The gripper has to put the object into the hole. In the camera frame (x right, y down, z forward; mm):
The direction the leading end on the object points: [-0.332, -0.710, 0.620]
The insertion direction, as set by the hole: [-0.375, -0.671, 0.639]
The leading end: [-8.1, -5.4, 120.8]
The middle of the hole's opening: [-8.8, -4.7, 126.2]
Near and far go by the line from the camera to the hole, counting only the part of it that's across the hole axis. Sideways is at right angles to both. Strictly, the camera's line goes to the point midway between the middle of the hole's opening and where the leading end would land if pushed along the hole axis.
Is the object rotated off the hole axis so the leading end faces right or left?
right

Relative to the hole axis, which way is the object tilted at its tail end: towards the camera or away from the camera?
away

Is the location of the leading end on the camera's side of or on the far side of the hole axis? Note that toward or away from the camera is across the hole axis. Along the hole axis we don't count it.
camera's side
